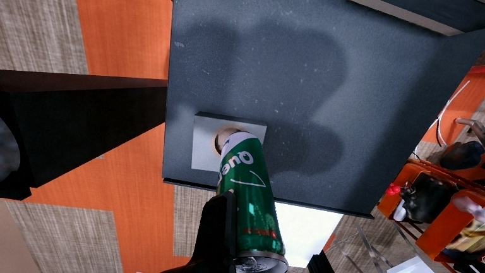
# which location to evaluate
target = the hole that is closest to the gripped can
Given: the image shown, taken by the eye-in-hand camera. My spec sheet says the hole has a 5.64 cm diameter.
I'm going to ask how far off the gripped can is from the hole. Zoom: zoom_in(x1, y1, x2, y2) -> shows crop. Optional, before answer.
zoom_in(120, 43, 350, 273)
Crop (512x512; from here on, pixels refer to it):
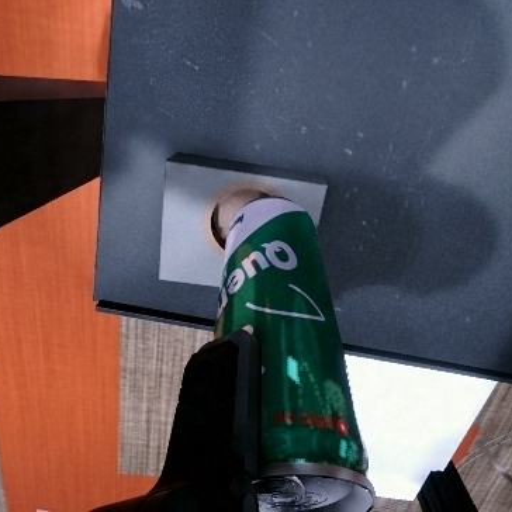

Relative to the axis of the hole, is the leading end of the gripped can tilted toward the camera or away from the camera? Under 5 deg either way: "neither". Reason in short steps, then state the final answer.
Leading end at [271, 227]
50 mm back along its center line: [274, 288]
If it were straight, that would be at [272, 268]
The difference has a component of 21.2 px away from the camera
At about 1.8 px/mm, that's 21.2 / 1.8 = 11.8 mm
Its rear end leans asin(11.8 / 50) = 14° that way, so its leading end points toward the camera
Answer: toward

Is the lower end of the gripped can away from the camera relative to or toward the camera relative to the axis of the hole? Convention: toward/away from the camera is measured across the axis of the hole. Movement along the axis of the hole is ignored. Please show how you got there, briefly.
Leading end at [271, 227], hole at [248, 224]
Gap along the axis ≈ 39.8 mm
Pushed straight in, it lands at [270, 205]
Its miss has a component of 20.2 px toward the camera
Scale that way ≈ 1.26 px/mm
Offset = 20.2 / 1.26 = 16.0 mm
Answer: toward

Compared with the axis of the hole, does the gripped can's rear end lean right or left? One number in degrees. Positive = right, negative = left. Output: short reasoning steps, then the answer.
Leading end at [271, 227]
50 mm back along its center line: [274, 288]
If it were straight, that would be at [272, 268]
The difference has a component of 2.7 px right
At about 2.07 px/mm, that's 2.7 / 2.07 = 1.3 mm
Its rear end leans asin(1.3 / 50) = 1° that way, so its leading end points left
Answer: 1

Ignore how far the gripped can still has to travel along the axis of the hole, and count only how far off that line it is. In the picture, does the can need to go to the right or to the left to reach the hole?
It needs to go to the left.

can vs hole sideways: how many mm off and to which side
15.5 mm, right
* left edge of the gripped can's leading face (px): [233, 225]
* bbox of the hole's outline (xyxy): [210, 189, 285, 258]
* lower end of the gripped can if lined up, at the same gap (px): [245, 249]
